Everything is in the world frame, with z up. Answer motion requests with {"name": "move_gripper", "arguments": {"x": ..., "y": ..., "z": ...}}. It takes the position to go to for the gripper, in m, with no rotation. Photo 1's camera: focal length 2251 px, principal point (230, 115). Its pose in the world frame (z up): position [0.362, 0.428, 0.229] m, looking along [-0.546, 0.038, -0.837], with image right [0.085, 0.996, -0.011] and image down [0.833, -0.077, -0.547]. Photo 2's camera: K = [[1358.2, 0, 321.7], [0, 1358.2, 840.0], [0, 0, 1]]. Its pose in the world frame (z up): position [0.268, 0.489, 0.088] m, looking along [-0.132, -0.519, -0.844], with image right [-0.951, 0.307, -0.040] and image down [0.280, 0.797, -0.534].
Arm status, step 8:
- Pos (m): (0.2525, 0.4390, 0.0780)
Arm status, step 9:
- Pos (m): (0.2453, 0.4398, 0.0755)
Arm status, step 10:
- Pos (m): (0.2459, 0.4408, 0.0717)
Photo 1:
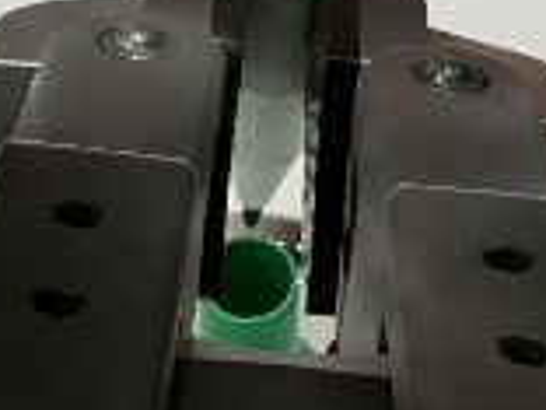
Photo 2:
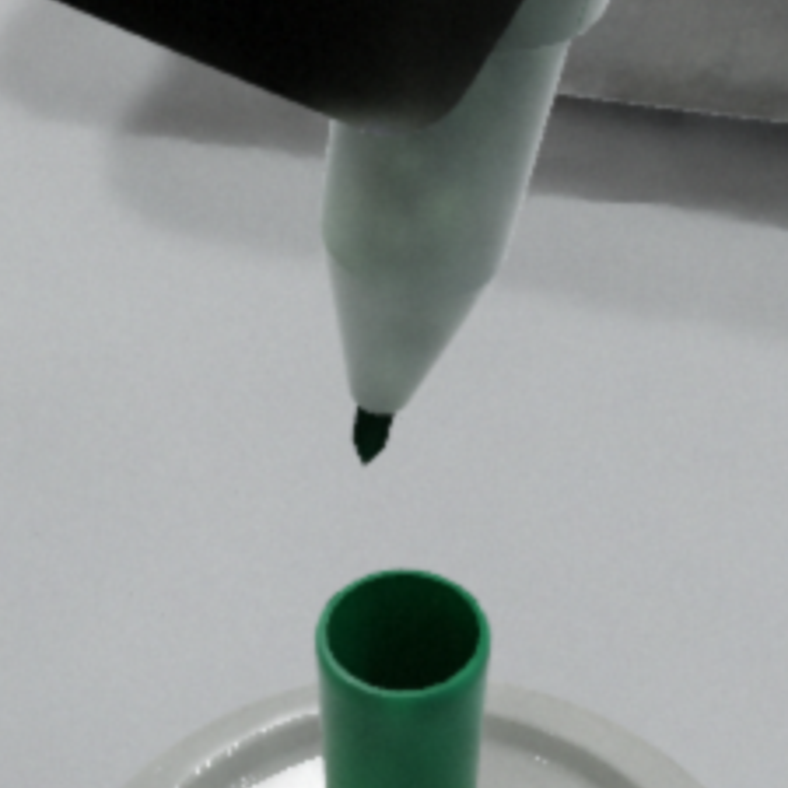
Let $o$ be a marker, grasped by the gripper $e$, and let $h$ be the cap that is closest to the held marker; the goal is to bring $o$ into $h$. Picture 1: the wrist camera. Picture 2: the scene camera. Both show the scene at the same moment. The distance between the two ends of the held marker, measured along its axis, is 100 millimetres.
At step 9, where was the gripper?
(0.2453, 0.4398, 0.0755)
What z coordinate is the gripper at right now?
0.0717 m
